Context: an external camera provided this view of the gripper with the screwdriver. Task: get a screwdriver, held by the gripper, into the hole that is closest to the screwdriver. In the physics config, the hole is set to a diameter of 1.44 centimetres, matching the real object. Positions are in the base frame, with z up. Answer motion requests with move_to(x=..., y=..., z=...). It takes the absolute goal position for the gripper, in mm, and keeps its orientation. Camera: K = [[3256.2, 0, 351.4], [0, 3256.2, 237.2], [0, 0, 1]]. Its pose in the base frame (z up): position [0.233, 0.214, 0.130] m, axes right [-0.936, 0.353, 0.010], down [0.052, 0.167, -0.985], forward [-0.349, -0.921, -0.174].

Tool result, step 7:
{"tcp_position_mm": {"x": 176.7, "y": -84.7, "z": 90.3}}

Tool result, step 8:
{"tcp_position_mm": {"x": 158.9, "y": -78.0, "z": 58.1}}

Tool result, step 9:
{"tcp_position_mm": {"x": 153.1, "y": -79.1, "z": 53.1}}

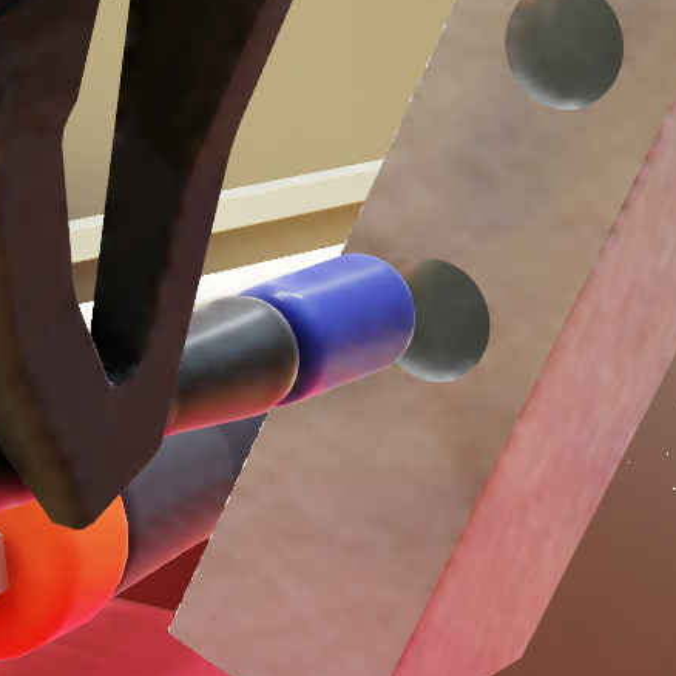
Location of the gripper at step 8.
{"x": 158.9, "y": -78.0, "z": 58.1}
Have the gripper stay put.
move_to(x=153.1, y=-79.1, z=53.1)
